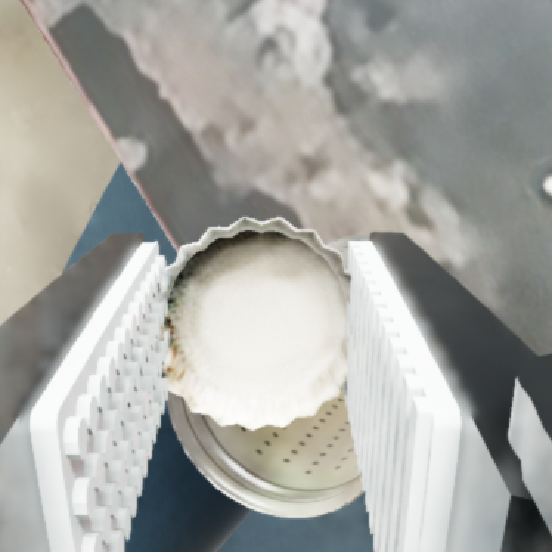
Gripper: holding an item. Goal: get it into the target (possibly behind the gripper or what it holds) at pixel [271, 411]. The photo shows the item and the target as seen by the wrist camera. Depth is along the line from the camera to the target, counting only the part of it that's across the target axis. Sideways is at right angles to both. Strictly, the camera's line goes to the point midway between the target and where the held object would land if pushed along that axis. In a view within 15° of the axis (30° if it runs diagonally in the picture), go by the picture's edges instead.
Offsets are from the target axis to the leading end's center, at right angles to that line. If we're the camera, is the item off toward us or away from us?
toward us

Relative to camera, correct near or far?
Far

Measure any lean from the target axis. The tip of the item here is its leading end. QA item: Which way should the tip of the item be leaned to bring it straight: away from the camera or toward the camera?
The tip should be leaned 16.7° toward the camera.

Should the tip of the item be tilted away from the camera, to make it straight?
No

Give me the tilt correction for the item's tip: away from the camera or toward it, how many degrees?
Toward the camera, 16.7°

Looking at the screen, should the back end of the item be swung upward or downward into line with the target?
upward

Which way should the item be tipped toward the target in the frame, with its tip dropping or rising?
dropping

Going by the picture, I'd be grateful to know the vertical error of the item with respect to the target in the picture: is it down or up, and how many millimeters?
Up, 12 mm
